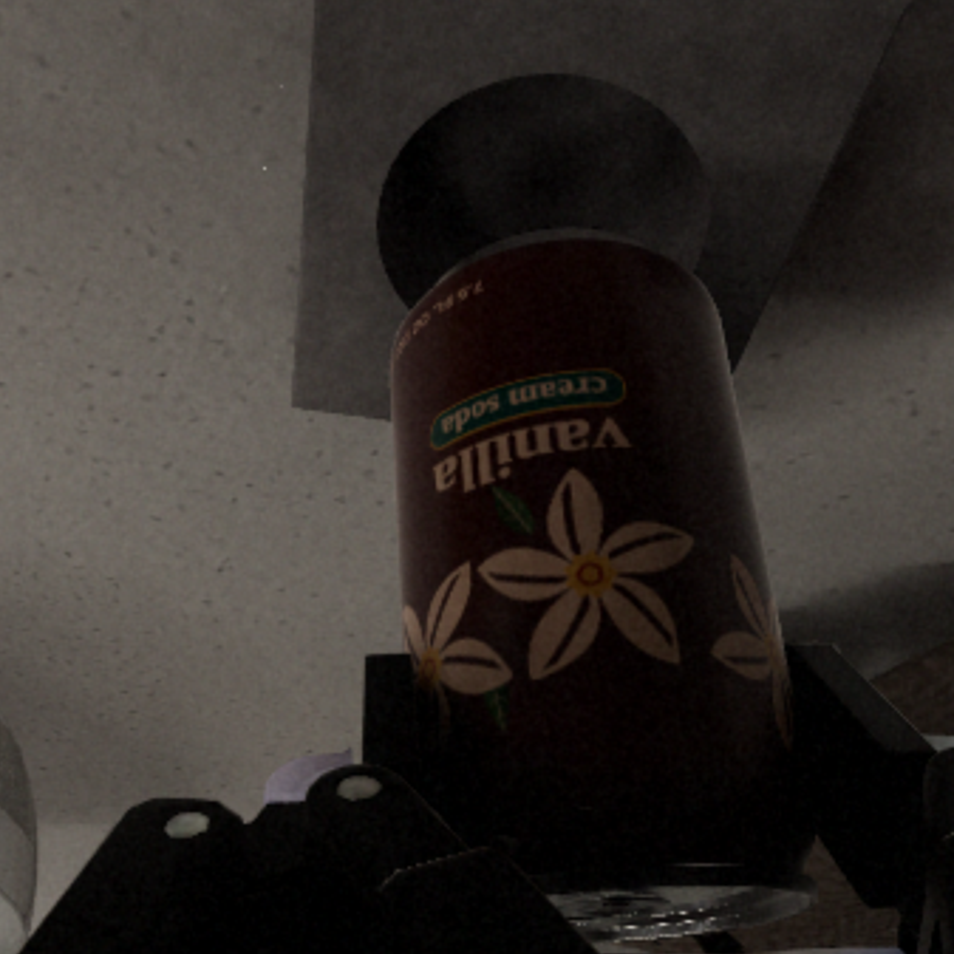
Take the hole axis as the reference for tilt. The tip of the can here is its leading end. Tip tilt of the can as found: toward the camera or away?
As found, the tip is tilted 13.4° toward the camera.
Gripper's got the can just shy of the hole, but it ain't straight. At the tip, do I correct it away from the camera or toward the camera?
Away
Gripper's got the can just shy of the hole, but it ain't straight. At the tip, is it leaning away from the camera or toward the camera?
Toward
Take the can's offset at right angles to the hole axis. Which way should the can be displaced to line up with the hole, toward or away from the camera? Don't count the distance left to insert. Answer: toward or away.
toward
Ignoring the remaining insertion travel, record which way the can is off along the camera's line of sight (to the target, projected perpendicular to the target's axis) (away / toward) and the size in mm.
Away, 9.5 mm
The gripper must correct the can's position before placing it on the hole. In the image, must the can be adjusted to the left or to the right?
To the left
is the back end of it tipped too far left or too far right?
right
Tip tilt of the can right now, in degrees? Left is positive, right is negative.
+4.1°
